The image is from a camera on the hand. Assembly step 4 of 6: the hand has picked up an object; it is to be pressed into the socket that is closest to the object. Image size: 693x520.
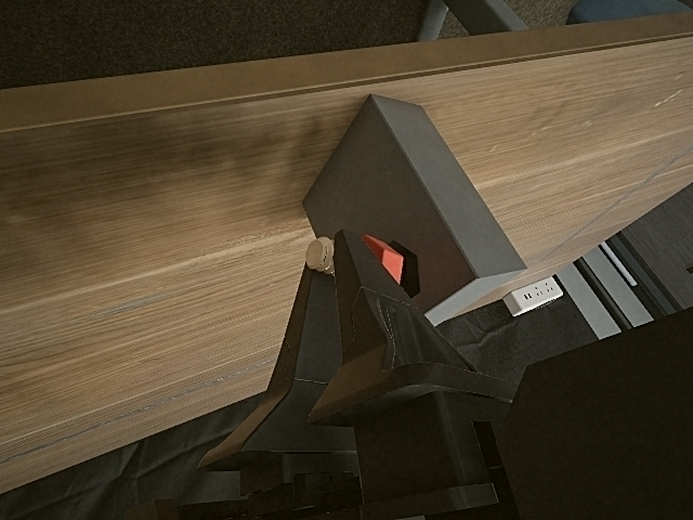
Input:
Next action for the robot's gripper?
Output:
Tilt the object's back end 18.7° down in the image and 8.0° farther from the camera, pivoting on its leading end. Shift the object 7.2 mm farther from the camera. Then slide it straight in.
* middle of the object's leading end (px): (379, 274)
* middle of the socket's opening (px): (396, 273)
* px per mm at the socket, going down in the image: 2.2
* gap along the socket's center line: 17.0 mm
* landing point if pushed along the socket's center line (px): (407, 269)
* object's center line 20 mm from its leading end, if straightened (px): (340, 279)
